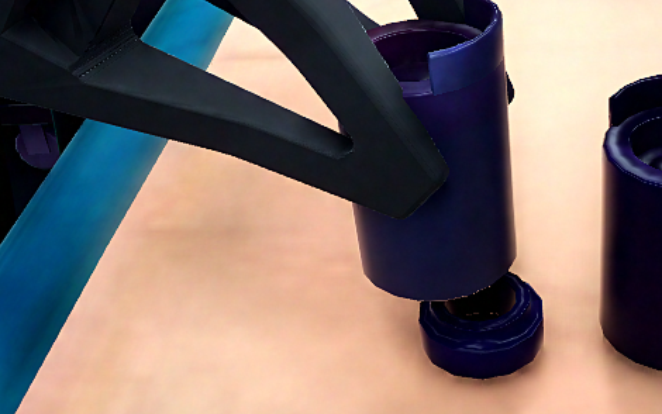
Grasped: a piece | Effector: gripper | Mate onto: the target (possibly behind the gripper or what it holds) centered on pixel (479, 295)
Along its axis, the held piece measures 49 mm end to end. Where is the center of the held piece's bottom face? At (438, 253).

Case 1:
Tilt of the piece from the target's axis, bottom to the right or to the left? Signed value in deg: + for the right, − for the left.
1

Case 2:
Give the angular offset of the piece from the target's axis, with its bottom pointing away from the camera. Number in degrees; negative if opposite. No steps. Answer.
-1

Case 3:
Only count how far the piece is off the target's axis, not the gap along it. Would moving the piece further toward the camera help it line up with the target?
Yes

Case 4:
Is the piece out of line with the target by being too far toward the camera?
No
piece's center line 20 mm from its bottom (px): (428, 166)
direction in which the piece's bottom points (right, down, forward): [0.10, 0.84, 0.53]

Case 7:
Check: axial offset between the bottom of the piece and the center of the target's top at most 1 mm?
no
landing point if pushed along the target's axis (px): (442, 294)
